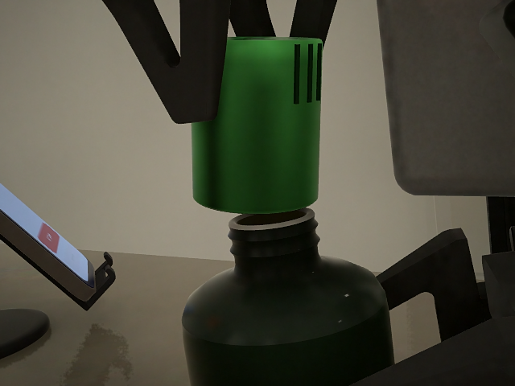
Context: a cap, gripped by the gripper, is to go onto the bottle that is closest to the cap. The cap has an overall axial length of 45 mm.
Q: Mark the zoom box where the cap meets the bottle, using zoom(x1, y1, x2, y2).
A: zoom(110, 0, 420, 310)
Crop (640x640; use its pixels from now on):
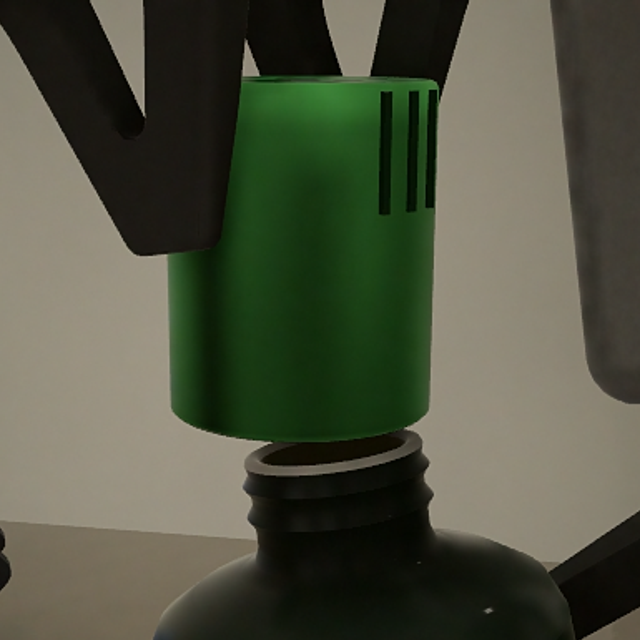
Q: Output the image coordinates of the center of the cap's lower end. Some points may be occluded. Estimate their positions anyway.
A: [300, 406]
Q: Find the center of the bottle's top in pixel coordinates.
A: [332, 445]
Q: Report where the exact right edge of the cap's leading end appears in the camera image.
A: [428, 405]
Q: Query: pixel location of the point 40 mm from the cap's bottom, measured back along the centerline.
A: [301, 118]
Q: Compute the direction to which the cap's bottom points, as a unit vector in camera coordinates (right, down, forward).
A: [0.00, 0.96, 0.26]
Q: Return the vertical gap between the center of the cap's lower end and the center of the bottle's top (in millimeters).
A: 5.4 mm
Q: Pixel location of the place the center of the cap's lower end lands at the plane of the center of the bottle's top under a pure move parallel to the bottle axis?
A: [305, 443]
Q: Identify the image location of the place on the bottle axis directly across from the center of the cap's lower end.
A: [326, 407]
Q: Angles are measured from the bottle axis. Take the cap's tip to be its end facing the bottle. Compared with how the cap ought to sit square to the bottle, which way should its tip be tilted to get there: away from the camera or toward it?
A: Toward it
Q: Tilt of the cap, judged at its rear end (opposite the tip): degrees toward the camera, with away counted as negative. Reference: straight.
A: 5.8°
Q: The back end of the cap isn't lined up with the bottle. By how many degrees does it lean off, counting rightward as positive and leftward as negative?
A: +7.8°
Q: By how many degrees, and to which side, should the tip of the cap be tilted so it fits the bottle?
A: 7.8° to the right
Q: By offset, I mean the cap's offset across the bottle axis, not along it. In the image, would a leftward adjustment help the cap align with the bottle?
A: No
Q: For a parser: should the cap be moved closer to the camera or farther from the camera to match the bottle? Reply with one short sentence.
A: It should be moved closer to the camera.
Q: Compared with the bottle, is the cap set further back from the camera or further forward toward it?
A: Further back
